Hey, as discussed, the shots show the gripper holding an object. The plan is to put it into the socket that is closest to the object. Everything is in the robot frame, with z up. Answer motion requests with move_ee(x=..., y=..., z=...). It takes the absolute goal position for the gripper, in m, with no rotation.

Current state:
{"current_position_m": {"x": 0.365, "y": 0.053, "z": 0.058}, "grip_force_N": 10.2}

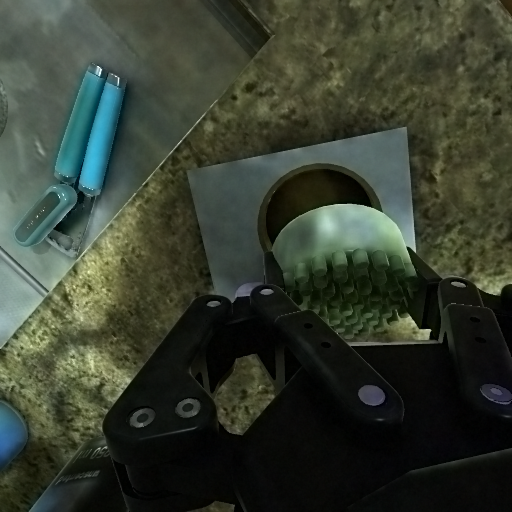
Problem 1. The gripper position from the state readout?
{"x": 0.365, "y": 0.053, "z": 0.058}
